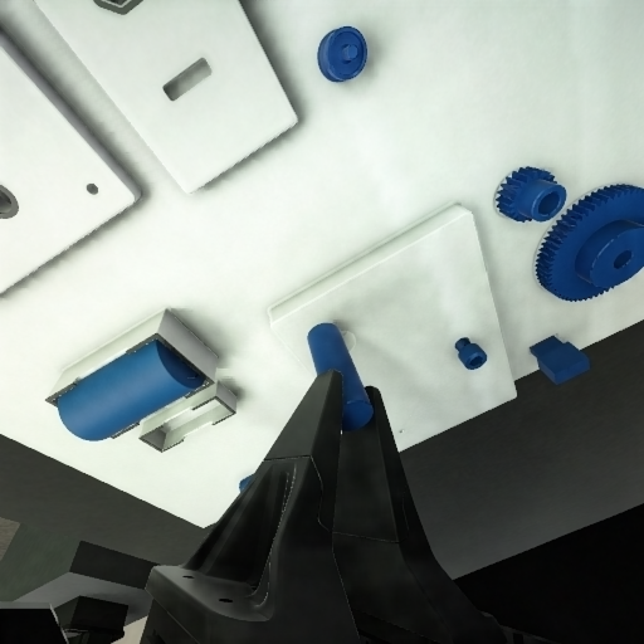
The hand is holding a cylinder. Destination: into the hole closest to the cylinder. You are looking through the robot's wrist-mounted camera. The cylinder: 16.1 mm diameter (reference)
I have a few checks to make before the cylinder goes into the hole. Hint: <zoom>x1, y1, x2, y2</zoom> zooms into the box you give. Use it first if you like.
<zoom>250, 250, 450, 450</zoom>
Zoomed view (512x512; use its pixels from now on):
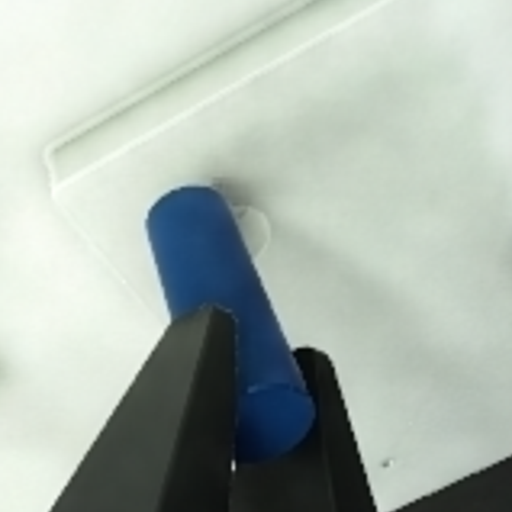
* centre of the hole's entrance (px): (228, 238)
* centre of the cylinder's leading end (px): (188, 219)
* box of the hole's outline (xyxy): [188, 205, 268, 270]
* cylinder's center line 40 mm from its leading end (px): (243, 378)
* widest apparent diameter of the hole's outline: 82 px
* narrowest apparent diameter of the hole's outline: 61 px
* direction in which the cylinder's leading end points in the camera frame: [-0.20, -0.55, 0.81]
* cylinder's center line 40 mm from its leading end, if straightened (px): (236, 382)
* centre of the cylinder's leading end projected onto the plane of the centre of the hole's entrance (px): (179, 192)
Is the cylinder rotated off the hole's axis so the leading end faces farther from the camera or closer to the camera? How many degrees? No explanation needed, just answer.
farther, 1°
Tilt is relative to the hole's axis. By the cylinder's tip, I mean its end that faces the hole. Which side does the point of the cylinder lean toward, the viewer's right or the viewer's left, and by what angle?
The viewer's left, 2°
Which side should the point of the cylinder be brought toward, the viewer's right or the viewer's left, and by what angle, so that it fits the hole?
The viewer's right, 2°
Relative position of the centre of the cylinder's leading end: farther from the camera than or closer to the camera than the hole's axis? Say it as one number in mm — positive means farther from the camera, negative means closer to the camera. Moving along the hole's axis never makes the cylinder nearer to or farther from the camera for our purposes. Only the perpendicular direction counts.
-15.1
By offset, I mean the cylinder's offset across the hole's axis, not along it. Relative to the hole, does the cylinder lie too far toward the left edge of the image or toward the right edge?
It lies too far toward the left edge.
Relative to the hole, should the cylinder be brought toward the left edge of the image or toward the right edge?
It should be brought toward the right edge.
